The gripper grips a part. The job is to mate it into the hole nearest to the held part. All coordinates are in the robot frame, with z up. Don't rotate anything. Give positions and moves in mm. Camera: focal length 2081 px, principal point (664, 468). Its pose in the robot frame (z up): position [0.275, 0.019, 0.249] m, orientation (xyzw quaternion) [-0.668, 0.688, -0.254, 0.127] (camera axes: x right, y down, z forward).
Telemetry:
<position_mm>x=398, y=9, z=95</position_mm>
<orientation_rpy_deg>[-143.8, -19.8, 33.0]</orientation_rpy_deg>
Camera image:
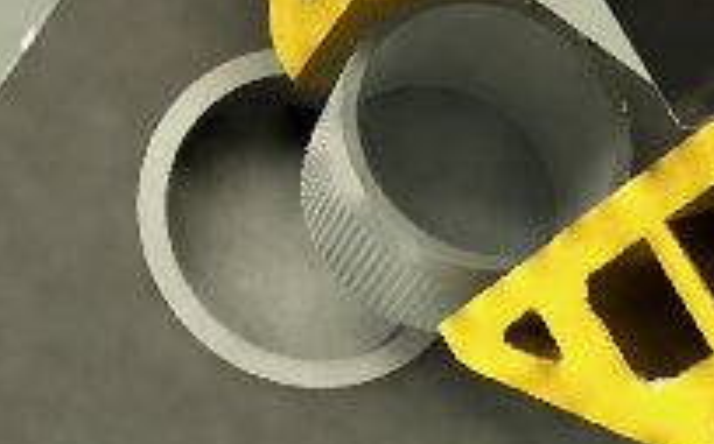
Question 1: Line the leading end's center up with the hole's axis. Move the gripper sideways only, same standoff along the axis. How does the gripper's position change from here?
x=-1, y=10, z=2
